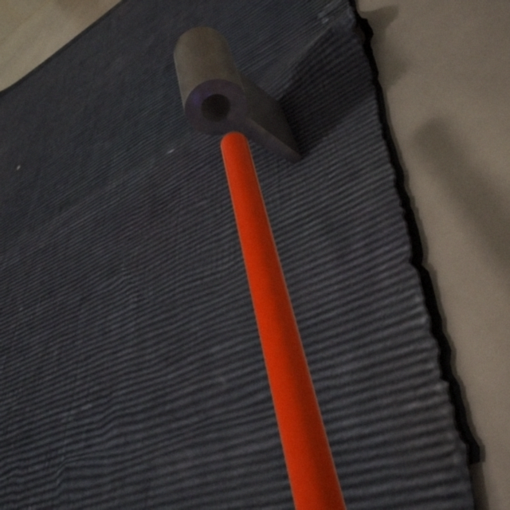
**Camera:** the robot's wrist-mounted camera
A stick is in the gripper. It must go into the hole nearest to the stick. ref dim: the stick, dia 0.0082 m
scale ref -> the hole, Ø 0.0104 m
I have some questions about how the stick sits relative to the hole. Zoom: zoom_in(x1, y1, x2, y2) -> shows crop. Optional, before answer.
zoom_in(110, 0, 310, 200)
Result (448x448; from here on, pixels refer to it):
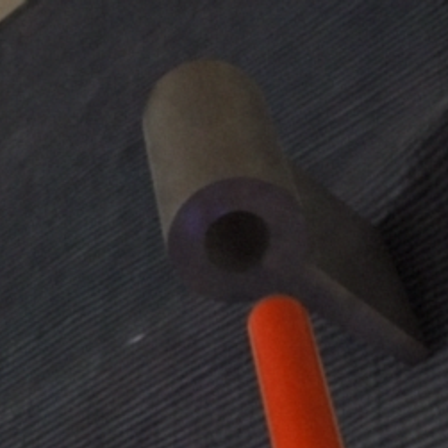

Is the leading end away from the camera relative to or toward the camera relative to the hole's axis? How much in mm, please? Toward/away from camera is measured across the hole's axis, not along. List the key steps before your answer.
Leading end at (277, 321), hole at (238, 242)
Gap along the axis ≈ 28.5 mm
Pushed straight in, it lands at (247, 212)
Its miss has a component of 26.4 px toward the camera
Scale that way ≈ 6.01 px/mm
Offset = 26.4 / 6.01 = 4.4 mm
Answer: Toward, 4.4 mm

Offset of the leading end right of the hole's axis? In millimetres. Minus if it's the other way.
+2.4

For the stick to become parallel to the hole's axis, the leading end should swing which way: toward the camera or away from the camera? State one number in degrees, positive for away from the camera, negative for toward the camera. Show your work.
If it were straight, the stick would be seen about 35° from end-on
It's seen about 34° from end-on
Its rear end leans 35 - 34 = 1° toward the camera, so its leading end points away from the camera
Answer: -1

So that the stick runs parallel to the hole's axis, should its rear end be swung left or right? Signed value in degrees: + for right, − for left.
+1
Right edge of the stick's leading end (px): (308, 313)
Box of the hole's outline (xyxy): [203, 210, 272, 272]
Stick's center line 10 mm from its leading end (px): (288, 365)
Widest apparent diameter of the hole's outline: 70 px
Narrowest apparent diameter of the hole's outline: 61 px
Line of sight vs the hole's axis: 31°
